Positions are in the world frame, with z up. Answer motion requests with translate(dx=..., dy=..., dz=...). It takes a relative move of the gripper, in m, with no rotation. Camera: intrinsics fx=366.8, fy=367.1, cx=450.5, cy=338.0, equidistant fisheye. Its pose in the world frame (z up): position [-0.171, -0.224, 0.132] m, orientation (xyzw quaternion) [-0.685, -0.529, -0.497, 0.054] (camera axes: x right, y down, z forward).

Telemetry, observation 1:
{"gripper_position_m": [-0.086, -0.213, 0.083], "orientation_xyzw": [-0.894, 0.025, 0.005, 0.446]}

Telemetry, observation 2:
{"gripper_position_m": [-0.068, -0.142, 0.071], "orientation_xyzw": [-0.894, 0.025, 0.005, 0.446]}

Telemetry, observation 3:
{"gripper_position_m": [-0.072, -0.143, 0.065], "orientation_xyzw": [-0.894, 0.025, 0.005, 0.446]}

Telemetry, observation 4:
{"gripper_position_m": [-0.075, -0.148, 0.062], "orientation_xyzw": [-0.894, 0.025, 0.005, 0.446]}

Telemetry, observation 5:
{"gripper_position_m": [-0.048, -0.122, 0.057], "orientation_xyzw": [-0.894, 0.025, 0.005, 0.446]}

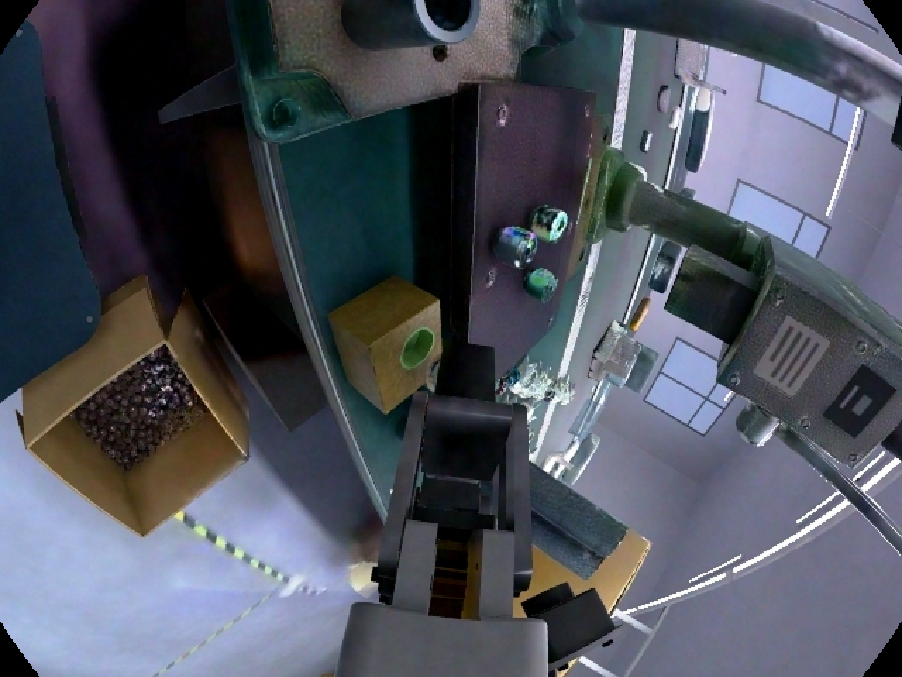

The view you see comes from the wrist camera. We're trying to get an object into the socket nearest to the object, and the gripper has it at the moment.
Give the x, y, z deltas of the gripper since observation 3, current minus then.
[0.024, 0.021, -0.008]

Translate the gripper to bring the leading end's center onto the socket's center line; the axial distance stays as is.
translate(dx=-0.005, dy=0.000, dz=0.000)
